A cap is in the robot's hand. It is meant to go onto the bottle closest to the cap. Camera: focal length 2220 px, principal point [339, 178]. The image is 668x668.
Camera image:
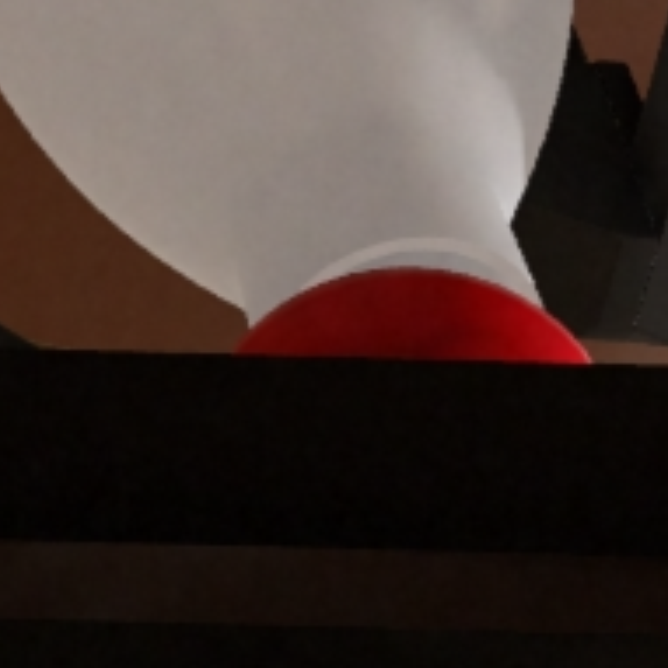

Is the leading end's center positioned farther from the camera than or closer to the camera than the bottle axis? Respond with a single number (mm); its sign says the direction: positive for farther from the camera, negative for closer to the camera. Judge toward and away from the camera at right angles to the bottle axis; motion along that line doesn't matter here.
-9.4
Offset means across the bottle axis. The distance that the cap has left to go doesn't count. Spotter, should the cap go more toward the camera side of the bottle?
No
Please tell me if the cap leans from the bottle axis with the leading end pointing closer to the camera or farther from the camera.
farther
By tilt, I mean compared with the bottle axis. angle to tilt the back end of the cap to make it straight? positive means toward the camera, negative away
-14°
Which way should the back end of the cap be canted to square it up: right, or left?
It should be canted right.
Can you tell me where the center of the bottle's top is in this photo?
[406, 356]
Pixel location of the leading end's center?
[407, 452]
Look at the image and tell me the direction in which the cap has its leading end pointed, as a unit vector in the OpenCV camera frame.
[0.03, -0.40, 0.92]
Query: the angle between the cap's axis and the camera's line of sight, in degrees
31°
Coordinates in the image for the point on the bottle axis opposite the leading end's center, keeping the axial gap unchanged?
[462, 528]
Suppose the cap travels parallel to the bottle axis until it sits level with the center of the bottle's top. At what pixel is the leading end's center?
[354, 282]
